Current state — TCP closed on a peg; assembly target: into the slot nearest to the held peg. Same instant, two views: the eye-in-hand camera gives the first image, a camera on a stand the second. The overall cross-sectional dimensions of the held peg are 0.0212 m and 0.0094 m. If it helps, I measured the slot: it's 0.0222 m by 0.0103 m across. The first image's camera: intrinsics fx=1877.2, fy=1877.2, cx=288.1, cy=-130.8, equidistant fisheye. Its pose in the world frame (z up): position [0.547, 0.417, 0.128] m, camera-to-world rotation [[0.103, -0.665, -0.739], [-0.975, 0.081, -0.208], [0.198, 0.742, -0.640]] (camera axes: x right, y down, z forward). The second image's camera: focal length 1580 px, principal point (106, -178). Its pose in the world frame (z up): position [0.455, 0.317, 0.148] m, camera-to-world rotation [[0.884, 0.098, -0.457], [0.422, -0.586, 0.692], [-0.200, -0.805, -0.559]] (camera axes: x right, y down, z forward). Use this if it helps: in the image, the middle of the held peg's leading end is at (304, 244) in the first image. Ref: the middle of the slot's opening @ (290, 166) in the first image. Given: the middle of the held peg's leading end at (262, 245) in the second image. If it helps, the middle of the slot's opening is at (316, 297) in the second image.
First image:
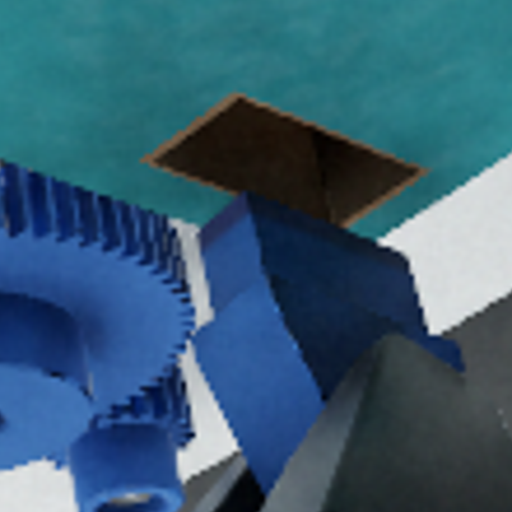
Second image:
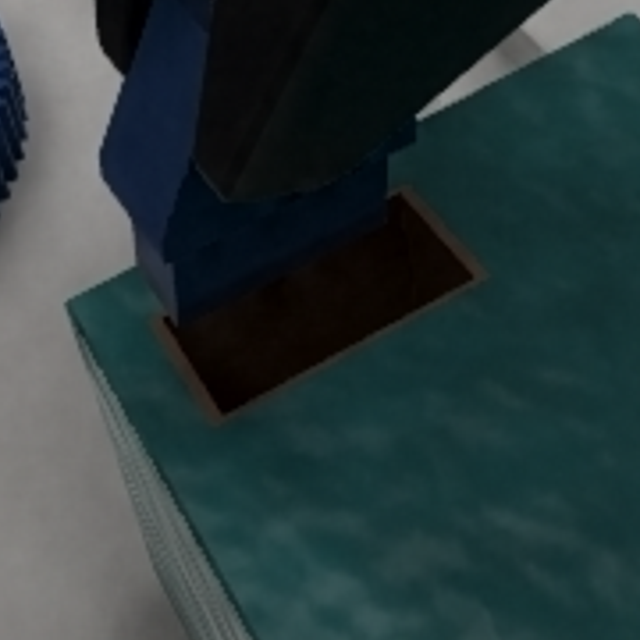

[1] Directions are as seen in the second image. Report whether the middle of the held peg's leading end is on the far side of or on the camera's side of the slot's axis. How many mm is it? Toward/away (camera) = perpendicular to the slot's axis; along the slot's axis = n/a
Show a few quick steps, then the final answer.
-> The second image: leading end at (262, 245), slot at (316, 297)
The first image: leading end at (304, 244), slot at (290, 166)
Let g be the gap along the axis, d the offset away from the second image's camera, and s the offset to the right in the second image
s ≈ -3.2 mm
In the second image it looks 4.4 mm out along the axis: 0.62 g + 0.79 d + 0.02 s = 4.4
In the first image it looks -0.4 mm across the axis (right is positive): -0.96 d - 0.29 s = -0.4
Solving: g = 5.4 mm, d = 1.4 mm
So: 1.4 mm to the far side

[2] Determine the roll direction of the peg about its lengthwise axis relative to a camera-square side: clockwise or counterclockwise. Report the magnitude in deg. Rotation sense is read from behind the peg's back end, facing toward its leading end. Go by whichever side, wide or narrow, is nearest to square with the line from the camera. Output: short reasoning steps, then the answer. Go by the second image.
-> Across its leading end, its midline runs from (156, 298) to (362, 195)
Square to the camera, that would run from (141, 247) to (384, 244)
So it's rolled about 31° counterclockwise
So: 31 degrees counterclockwise

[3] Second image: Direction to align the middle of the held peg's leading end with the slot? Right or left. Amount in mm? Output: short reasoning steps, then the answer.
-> Leading end at (262, 245), slot at (316, 297)
Gap along the axis ≈ 5.5 mm
Pushed straight in, it lands at (272, 291)
Its miss has a component of 41.7 px left
Scale that way ≈ 12.86 px/mm
Offset = 41.7 / 12.86 = 3.2 mm
So: 3.2 mm right

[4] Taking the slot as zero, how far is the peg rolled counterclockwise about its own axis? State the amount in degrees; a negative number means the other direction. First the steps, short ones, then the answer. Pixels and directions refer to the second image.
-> Across its leading end, its midline runs from (156, 298) to (362, 195)
Matched to the slot, that would run from (154, 293) to (365, 199)
So it's rolled about 3° counterclockwise
So: +3
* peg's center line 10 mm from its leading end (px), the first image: (327, 342)
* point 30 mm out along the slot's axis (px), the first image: (369, 495)
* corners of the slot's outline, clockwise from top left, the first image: (151, 162), (240, 97), (420, 170), (334, 227)
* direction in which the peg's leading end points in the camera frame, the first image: [-0.18, -0.66, 0.73]
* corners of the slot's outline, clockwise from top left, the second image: (161, 317), (400, 192), (475, 278), (222, 416)
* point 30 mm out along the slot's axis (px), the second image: (260, 12)
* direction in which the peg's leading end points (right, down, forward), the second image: [0.08, 0.80, 0.59]
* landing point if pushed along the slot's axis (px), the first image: (291, 188)
